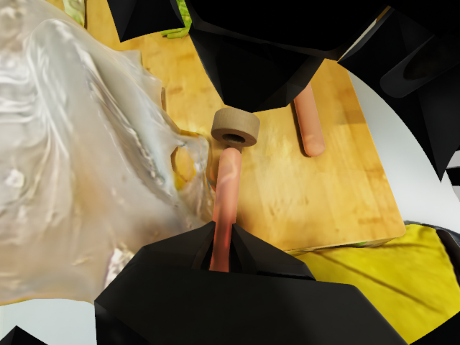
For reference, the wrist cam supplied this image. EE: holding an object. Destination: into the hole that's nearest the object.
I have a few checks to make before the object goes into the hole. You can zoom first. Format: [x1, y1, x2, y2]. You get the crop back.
[190, 100, 320, 230]
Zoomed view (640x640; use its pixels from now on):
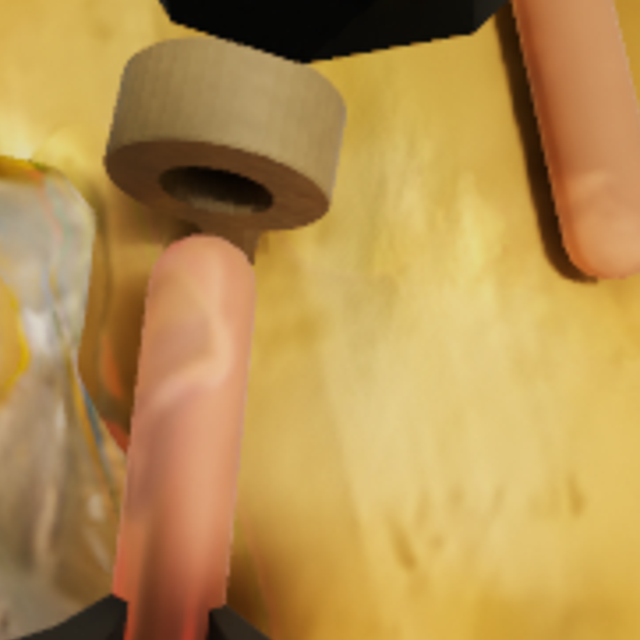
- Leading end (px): [208, 235]
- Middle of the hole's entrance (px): [215, 192]
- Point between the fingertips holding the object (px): [164, 629]
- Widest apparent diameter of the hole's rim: 118 px
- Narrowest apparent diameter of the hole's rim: 42 px
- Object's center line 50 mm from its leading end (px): [176, 527]
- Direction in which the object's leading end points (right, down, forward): [0.11, -0.99, 0.10]

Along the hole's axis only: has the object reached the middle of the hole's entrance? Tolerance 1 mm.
No
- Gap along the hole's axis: 0.007 m
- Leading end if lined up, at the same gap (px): [208, 230]
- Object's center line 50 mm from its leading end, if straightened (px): [151, 524]
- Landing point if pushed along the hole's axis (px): [216, 198]

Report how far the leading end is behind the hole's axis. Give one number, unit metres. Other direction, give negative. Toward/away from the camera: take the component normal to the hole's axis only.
0.003

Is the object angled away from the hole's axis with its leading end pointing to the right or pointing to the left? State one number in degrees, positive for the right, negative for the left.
-5

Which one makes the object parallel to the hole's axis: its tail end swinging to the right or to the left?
Left

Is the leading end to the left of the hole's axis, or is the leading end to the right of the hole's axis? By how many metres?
0.000 m

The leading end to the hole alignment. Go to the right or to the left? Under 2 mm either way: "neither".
neither

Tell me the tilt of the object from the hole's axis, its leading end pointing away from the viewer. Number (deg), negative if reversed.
-1
